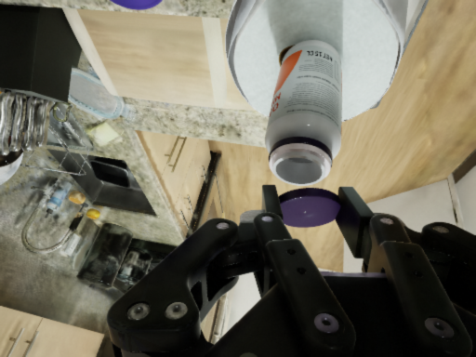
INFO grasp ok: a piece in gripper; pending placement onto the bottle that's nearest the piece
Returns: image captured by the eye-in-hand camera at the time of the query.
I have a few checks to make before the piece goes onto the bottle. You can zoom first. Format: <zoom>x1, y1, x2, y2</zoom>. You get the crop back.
<zoom>240, 100, 390, 250</zoom>
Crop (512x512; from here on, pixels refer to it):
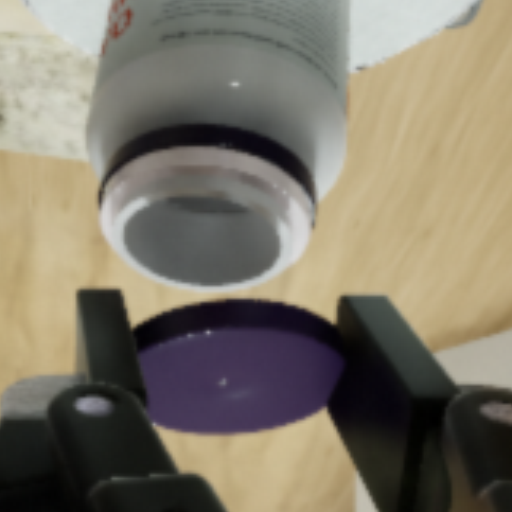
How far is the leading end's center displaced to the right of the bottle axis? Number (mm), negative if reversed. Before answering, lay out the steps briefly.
Leading end at (225, 360), bottle at (200, 244)
Gap along the axis ≈ 23.2 mm
Pushed straight on, it lands at (236, 246)
Its miss has a component of 36.3 px right
Scale that way ≈ 5.74 px/mm
Offset = 36.3 / 5.74 = 6.3 mm
Answer: 6.3
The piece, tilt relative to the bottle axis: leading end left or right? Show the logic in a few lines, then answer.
Leading end at (225, 360)
10 mm back along its center line: (231, 414)
If it were straight, that would be at (220, 414)
The difference has a component of 10.6 px right
At about 6.43 px/mm, that's 10.6 / 6.43 = 1.6 mm
Its tail end leans asin(1.6 / 10) = 9° that way, so its leading end points left
Answer: left
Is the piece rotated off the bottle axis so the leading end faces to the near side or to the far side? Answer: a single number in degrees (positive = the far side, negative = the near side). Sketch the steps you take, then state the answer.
If it were straight, the piece would be seen about 61° from end-on
It's seen about 61° from end-on
Its tail end leans 61 - 61 = 0°
Answer: 0
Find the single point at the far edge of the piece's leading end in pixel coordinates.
(218, 411)
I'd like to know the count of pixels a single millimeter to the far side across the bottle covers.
3.3
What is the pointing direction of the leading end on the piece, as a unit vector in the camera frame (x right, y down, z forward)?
[0.04, -0.82, 0.56]
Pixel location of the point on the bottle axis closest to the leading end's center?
(187, 357)
